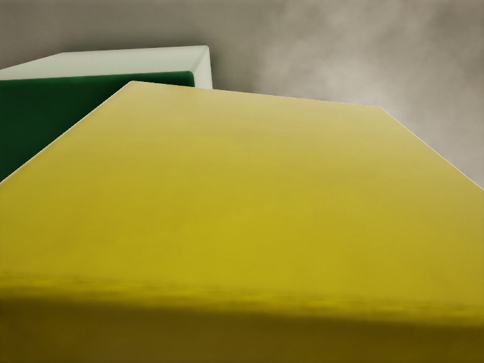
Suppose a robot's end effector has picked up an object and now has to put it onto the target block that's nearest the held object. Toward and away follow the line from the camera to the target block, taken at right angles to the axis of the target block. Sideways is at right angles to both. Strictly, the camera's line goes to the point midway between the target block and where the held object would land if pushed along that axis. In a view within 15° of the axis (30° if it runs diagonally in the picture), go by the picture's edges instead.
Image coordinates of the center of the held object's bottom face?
(244, 199)

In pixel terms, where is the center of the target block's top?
(100, 185)

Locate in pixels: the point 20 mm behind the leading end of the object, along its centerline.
(245, 261)

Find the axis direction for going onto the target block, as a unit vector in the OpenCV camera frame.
[-0.02, -0.48, 0.88]

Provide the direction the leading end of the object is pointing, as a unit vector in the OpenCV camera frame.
[0.00, -0.50, 0.87]

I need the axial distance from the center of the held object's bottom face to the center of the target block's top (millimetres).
3.8

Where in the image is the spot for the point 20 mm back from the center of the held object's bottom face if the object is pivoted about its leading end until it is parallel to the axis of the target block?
(247, 259)

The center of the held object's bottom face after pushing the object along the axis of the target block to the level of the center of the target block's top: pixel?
(243, 190)

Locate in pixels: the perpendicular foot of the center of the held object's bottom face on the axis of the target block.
(94, 193)

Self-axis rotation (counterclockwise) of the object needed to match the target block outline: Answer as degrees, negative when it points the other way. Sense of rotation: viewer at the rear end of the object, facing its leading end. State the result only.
9

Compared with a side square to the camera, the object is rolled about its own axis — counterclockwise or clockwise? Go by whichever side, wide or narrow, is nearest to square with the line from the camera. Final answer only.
clockwise

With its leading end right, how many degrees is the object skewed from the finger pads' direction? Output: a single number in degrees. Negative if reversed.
0

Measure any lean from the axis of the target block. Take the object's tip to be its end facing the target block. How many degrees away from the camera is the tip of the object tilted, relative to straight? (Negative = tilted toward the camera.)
-2°

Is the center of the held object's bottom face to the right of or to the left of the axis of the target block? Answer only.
right

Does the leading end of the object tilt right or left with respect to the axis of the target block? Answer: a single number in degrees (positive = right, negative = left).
1

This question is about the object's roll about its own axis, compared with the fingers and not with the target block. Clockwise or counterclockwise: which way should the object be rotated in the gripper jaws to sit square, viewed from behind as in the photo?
Counterclockwise

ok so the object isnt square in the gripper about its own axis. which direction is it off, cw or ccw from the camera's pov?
cw
